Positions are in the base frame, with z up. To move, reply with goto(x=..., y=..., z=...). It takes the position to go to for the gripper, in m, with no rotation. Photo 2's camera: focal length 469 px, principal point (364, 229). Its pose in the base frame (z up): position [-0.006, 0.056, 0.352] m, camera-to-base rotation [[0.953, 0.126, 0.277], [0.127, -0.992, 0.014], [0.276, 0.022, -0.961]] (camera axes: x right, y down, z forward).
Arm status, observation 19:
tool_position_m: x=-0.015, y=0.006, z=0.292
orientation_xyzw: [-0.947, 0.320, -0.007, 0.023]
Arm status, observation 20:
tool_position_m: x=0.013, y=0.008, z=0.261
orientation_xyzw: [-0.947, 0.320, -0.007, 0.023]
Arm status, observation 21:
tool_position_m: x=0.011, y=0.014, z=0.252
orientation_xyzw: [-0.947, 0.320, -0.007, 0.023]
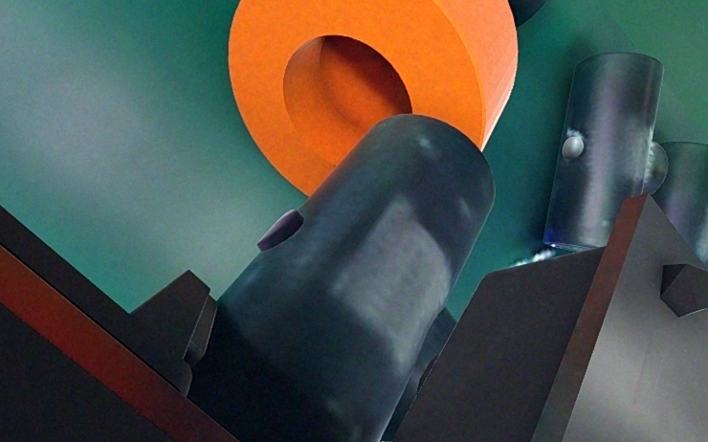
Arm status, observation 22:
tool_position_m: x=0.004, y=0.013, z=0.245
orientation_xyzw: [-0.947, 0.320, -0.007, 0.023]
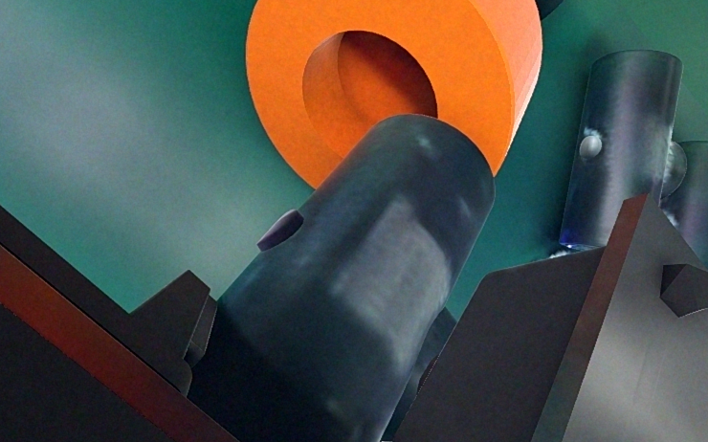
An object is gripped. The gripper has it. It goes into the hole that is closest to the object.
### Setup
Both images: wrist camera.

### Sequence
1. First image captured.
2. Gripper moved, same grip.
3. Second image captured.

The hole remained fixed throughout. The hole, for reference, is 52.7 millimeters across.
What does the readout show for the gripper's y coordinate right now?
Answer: 0.013
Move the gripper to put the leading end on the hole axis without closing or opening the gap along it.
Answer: goto(x=-0.022, y=0.025, z=0.235)
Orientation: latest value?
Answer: [-0.947, 0.320, -0.007, 0.023]
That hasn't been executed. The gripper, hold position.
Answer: goto(x=0.004, y=0.013, z=0.245)
